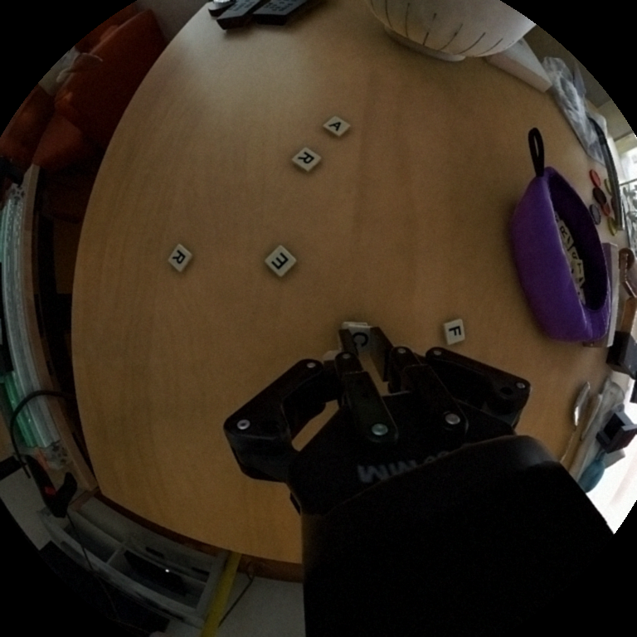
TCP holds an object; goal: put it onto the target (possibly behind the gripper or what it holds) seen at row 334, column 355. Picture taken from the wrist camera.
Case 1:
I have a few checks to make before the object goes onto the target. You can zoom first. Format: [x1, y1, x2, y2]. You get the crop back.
[300, 290, 400, 390]
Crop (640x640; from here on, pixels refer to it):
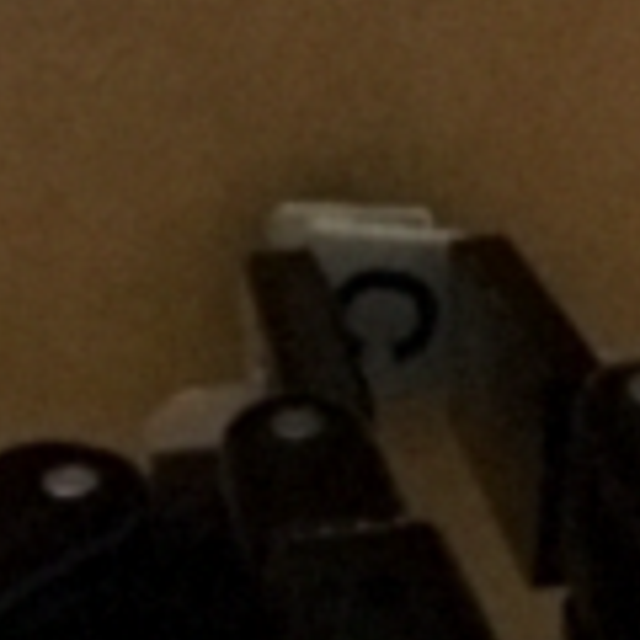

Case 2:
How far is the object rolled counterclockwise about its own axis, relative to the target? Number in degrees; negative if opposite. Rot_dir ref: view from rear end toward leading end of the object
-5

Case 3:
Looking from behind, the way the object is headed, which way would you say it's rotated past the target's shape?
Clockwise.

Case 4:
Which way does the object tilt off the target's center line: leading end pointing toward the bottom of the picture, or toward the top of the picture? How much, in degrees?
Hard to tell from this view: somewhere between 19 deg up and 17 deg down. I'd look again from closer, or from another side.

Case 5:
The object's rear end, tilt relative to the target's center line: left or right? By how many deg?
Hard to tell from this view: probably between 22 deg left and 14 deg right. A closer look or another angle would help.

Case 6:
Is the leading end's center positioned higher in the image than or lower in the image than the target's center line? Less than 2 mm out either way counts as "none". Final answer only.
none

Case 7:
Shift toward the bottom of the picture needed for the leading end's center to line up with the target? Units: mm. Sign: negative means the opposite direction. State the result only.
0.1

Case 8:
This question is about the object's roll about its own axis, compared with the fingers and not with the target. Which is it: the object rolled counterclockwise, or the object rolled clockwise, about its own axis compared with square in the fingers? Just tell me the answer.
clockwise

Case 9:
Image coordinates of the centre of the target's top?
(352, 287)

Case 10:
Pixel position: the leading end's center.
(375, 306)

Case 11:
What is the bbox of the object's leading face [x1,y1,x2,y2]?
[276, 213, 474, 394]

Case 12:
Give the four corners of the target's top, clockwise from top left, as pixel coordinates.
(276, 204), (435, 210), (426, 368), (269, 363)

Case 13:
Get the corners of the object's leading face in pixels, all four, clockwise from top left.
(303, 213), (474, 231), (442, 394), (276, 380)

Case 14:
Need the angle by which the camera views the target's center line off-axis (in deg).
10 deg

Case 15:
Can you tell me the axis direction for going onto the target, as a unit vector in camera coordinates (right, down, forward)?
[0.02, -0.06, 1.00]

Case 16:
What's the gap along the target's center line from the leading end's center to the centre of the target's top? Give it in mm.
Hard to tell from nearly end-on: probably 11 to 31 mm. A look from the side would help.

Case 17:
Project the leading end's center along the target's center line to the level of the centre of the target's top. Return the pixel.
(354, 286)
